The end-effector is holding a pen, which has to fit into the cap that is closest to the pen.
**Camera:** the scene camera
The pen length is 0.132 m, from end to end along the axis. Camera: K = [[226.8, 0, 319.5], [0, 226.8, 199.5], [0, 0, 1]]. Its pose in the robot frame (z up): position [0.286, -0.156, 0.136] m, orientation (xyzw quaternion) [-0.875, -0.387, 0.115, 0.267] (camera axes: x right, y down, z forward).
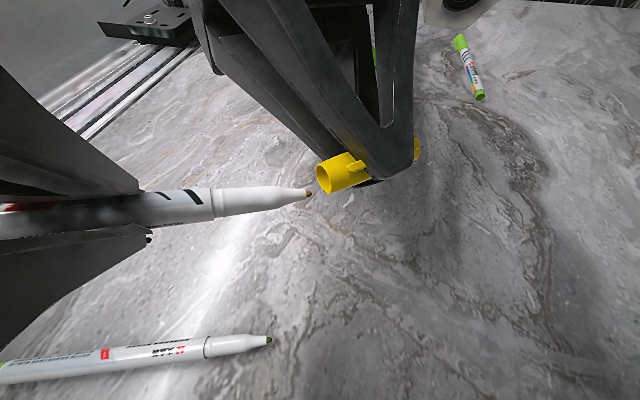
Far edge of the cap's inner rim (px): (318, 181)
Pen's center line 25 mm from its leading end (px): (238, 201)
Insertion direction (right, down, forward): [0.87, -0.36, 0.33]
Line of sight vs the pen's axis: 67.9°
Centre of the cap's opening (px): (323, 179)
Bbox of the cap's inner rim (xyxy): [316, 165, 330, 192]

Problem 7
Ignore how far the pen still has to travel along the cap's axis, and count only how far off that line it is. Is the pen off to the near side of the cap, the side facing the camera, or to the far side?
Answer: far

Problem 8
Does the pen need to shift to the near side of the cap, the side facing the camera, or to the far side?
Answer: near

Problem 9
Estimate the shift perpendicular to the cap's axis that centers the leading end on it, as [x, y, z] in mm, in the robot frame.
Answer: [0.8, 0.3, 6.7]
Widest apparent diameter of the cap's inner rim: 28 px
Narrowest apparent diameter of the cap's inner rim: 11 px
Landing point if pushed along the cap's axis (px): (320, 190)
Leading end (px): (311, 193)

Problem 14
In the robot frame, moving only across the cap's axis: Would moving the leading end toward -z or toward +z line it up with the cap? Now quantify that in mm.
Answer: 6.7 mm +z

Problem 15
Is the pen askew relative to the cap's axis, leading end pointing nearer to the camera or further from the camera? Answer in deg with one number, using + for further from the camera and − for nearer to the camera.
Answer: 4.5

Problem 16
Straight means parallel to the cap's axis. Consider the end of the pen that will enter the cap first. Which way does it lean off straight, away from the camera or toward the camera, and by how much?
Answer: Away from the camera, 4.5°
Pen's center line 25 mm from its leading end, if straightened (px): (243, 221)
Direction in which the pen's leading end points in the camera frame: [0.91, -0.11, 0.41]

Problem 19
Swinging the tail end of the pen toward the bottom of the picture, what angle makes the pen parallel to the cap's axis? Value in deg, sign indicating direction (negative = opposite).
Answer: 14.8

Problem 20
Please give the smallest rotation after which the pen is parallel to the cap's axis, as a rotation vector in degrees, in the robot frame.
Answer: [12, -2, 10]
